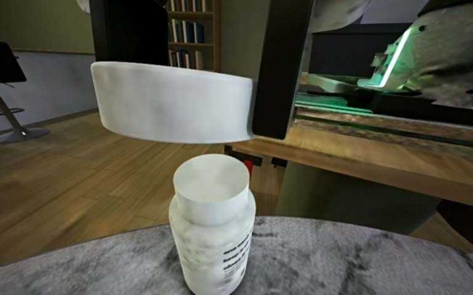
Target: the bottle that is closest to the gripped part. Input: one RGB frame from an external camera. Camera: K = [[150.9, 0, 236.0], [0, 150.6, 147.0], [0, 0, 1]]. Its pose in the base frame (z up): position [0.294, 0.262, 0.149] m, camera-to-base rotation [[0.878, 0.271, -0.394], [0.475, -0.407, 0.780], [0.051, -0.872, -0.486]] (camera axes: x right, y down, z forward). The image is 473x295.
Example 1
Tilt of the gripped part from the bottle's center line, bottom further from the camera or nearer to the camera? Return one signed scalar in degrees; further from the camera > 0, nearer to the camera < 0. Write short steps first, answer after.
If it were straight, the gripped part would be seen about 71° from end-on
It's seen about 79° from end-on
Its top leans 79 - 71 = 8° further from the camera, so its bottom points nearer to the camera
Final answer: -8
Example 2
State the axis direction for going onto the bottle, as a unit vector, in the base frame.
[0.00, 0.00, -1.00]
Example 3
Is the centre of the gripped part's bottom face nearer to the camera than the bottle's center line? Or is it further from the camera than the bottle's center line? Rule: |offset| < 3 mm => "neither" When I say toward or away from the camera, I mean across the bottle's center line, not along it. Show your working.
Bottom at [196, 120], bottle at [212, 173]
Gap along the axis ≈ 36.3 mm
Pushed straight on, it lands at [202, 198]
Its miss has a component of 24.1 px nearer to the camera
Scale that way ≈ 1.39 px/mm
Offset = 24.1 / 1.39 = 17.3 mm
Final answer: Nearer
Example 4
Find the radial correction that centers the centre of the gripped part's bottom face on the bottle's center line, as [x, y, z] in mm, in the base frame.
[-6.9, 16.7, 0.0]
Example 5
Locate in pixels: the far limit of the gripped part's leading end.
[198, 110]
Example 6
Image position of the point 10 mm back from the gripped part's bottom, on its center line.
[196, 88]
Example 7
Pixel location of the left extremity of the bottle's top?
[173, 176]
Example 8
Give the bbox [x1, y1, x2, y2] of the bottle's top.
[173, 153, 249, 202]
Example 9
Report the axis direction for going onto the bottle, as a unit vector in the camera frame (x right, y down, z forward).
[-0.05, 0.87, 0.49]
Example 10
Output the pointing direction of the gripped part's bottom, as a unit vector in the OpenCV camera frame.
[-0.10, 0.93, 0.35]
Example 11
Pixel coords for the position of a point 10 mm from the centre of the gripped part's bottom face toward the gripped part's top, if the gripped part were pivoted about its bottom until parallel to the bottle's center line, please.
[193, 88]
